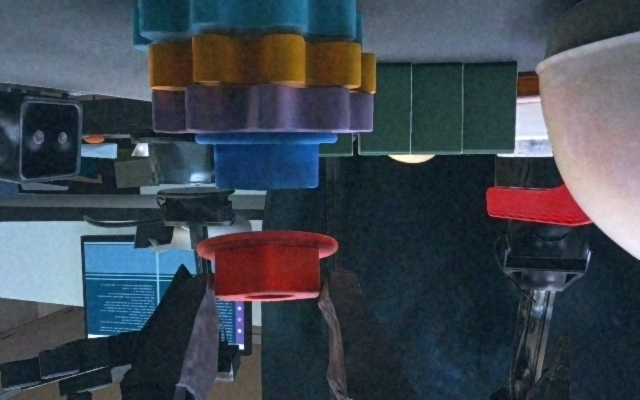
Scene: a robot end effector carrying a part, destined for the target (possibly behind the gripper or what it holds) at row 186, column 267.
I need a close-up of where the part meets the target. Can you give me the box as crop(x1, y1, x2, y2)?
crop(170, 110, 370, 310)
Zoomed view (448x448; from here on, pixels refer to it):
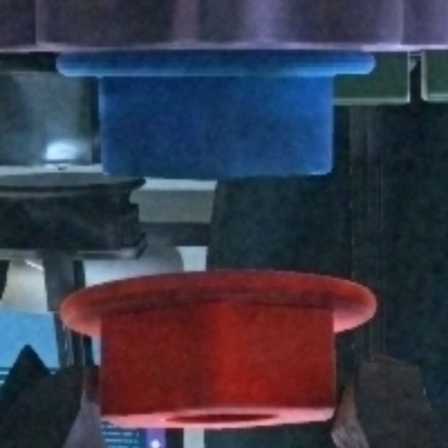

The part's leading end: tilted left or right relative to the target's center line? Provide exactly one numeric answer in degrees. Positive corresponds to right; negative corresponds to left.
0

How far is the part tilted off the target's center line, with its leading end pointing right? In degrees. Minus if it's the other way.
0

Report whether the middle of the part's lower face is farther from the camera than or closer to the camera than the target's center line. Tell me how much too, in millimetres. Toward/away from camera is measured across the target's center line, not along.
Hard to tell from this view: probably between 12.0 mm closer and 2.0 mm farther. A closer look or another angle would help.

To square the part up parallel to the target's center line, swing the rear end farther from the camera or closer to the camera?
Farther

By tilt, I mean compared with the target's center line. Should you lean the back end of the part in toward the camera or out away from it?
away
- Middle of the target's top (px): [219, 170]
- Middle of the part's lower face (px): [220, 300]
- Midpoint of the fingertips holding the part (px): [219, 348]
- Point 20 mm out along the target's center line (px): [223, 346]
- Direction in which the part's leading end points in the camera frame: [-0.04, -0.96, 0.26]
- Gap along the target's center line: 14.3 mm
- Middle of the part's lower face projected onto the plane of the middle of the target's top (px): [217, 171]
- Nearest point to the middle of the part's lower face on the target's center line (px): [222, 297]
